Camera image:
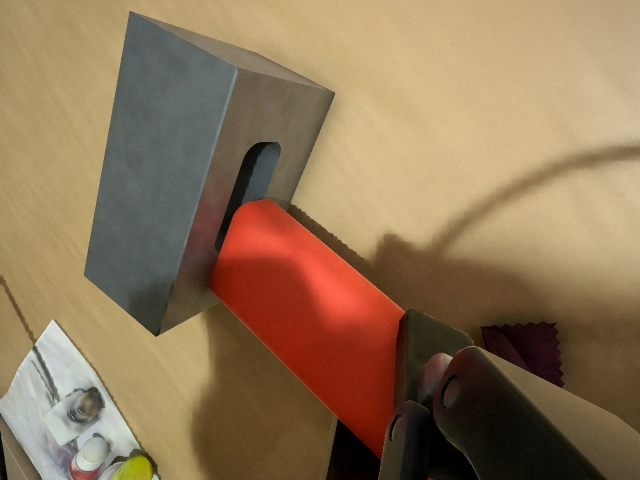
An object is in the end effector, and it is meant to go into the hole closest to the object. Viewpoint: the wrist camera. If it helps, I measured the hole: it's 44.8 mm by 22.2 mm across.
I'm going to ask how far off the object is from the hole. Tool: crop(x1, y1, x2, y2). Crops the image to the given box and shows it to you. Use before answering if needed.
crop(120, 90, 490, 460)
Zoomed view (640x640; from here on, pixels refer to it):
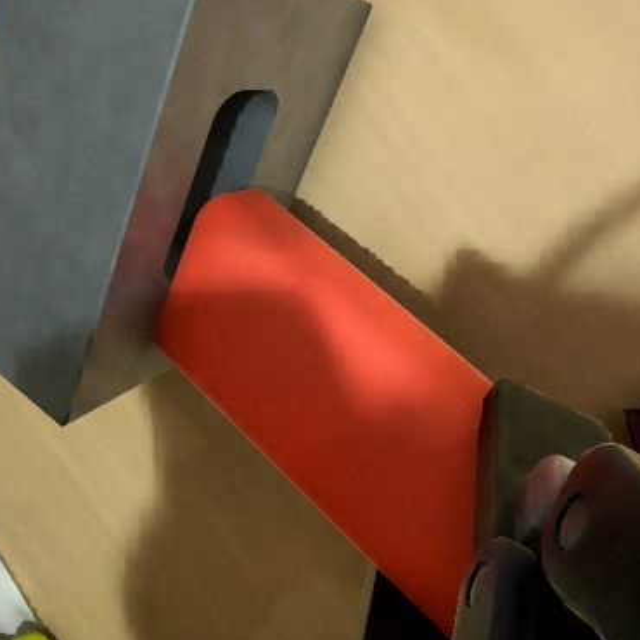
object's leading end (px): (207, 269)
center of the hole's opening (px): (221, 187)
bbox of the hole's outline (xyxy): [163, 89, 278, 279]
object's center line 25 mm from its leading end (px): (283, 339)
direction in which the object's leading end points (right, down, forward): [-0.72, -0.58, 0.38]
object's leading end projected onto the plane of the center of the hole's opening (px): (198, 263)
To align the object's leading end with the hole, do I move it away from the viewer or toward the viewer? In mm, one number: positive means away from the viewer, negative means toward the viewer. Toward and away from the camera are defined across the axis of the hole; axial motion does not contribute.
-11.4
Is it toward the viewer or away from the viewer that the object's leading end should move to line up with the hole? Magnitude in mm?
11.4 mm toward
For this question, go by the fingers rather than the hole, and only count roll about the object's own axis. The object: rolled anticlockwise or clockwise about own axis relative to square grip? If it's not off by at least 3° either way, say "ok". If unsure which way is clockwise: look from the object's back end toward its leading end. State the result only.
ok
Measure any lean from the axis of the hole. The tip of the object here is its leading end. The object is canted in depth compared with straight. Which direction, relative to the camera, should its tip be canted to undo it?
Toward the camera
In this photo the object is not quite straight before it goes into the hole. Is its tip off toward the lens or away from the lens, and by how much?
Away from the lens, 6°
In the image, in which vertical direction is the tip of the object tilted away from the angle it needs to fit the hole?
Up
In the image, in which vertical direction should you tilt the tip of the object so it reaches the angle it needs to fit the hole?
Down
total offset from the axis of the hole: 20.0 mm
